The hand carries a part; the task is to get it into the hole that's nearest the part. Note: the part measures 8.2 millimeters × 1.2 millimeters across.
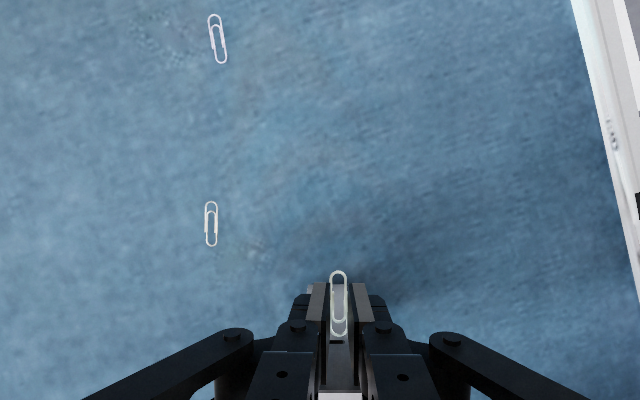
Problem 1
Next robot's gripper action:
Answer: Turn the part 4 deg clockwise, as seen from its tail end. Shift the part 3 mm left. Then slide it straight in.
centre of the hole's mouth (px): (331, 342)
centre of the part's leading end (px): (339, 336)
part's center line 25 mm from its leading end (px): (339, 278)
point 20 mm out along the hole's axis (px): (330, 296)
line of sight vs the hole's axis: 64 deg
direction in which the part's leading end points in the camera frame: [0.00, 0.99, 0.11]
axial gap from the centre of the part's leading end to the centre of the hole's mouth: 2 mm
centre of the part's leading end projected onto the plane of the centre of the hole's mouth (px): (339, 341)
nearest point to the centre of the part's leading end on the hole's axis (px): (331, 336)
